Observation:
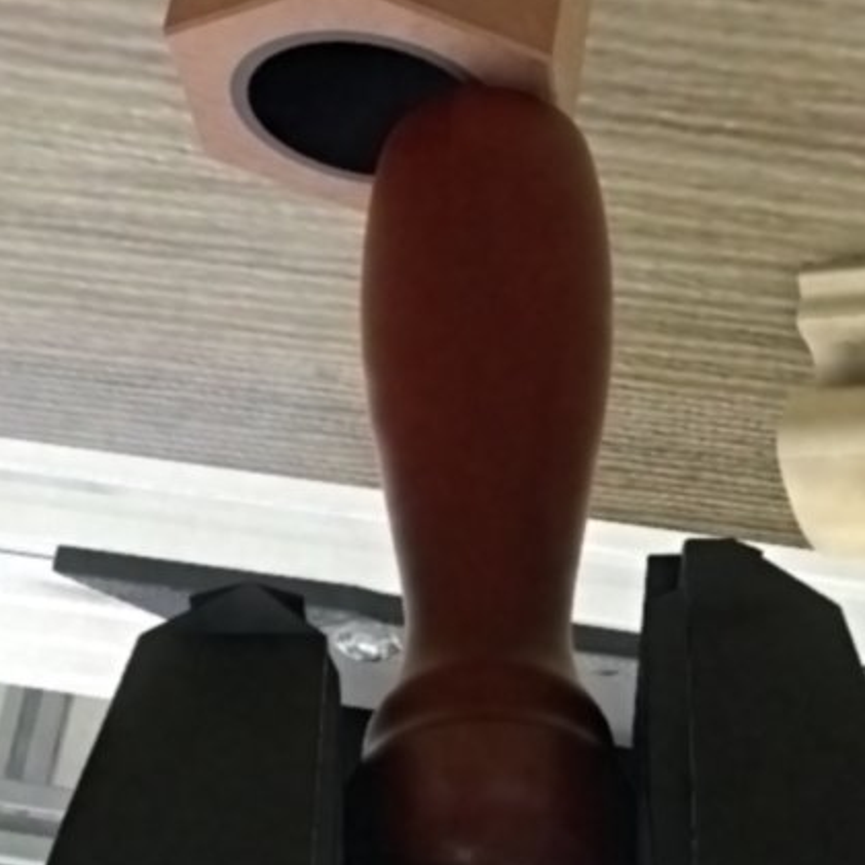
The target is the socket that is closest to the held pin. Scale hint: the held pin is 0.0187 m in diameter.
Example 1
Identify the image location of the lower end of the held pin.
[485, 166]
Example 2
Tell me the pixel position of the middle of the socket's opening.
[367, 112]
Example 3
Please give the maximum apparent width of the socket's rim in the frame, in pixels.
244 px
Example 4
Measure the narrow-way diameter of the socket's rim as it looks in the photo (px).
129 px
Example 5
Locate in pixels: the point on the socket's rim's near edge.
[376, 44]
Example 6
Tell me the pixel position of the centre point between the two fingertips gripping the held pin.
[487, 690]
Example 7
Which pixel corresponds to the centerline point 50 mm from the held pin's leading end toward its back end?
[488, 658]
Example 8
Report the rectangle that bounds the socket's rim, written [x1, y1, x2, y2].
[247, 41, 487, 176]
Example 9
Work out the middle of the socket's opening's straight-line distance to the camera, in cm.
19.9 cm
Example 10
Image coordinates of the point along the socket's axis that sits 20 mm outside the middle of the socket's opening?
[323, 330]
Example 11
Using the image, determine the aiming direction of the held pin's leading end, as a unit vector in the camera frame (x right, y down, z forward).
[0.04, -0.66, 0.75]
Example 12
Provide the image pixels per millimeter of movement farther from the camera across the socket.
6.6
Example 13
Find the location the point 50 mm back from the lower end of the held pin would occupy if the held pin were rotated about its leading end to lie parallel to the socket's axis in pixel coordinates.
[380, 774]
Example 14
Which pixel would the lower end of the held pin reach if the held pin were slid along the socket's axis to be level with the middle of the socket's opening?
[492, 125]
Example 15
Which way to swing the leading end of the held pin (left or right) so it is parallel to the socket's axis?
right
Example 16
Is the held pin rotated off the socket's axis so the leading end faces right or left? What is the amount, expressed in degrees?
left, 6 degrees
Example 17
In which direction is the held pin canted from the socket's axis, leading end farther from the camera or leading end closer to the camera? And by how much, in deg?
farther, 21 degrees
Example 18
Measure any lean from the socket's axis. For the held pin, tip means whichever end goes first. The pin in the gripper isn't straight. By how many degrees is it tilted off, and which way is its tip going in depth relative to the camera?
21°, tip away from the camera
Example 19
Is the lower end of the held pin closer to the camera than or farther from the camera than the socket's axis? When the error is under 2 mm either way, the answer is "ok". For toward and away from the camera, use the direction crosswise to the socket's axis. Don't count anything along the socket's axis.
ok
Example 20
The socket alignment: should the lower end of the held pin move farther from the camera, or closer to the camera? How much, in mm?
farther, 1.4 mm
